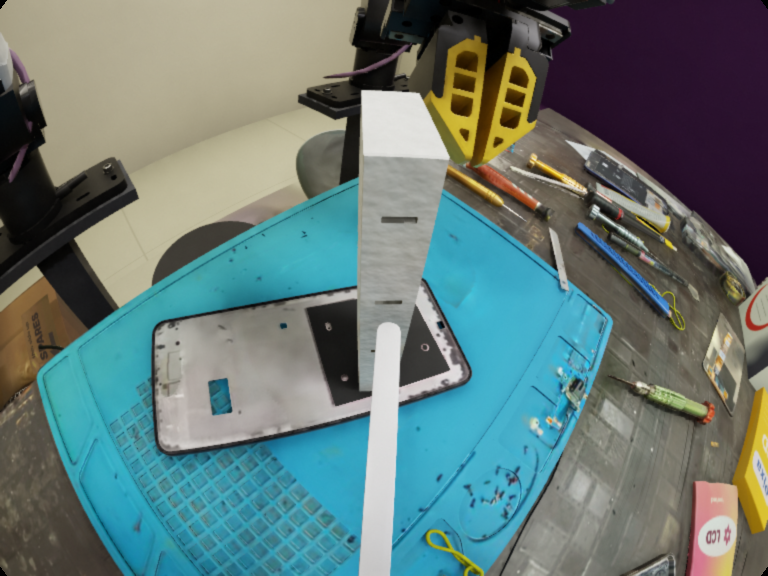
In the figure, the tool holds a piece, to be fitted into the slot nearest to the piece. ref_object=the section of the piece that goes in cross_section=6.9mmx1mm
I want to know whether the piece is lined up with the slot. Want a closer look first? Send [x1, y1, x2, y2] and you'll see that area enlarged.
[300, 270, 470, 440]
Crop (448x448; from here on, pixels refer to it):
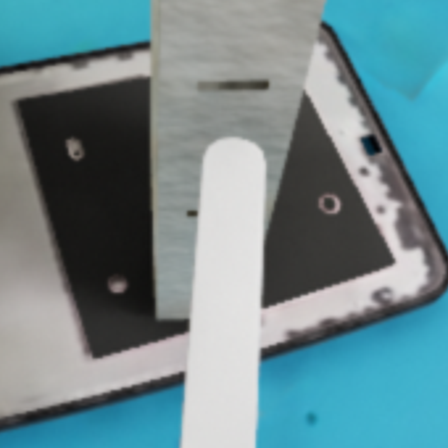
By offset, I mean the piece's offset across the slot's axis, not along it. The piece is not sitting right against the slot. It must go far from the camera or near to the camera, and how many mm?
Near to the camera, by 3.8 mm.
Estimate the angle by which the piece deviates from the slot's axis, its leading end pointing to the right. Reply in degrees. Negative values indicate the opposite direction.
7
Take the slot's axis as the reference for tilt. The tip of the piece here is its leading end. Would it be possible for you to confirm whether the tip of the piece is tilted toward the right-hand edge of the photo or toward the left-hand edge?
It is tilted toward the right-hand edge.
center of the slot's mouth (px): (232, 85)
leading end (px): (235, 139)
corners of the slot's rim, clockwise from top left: (197, 81), (269, 80), (267, 90), (196, 91)
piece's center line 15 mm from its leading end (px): (228, 268)
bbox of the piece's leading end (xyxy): [207, 134, 262, 143]
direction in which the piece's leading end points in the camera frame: [0.05, -0.81, 0.58]
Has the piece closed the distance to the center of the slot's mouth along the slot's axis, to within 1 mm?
no
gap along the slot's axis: 4.5 mm
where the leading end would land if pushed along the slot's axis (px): (232, 105)
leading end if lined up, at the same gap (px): (236, 120)
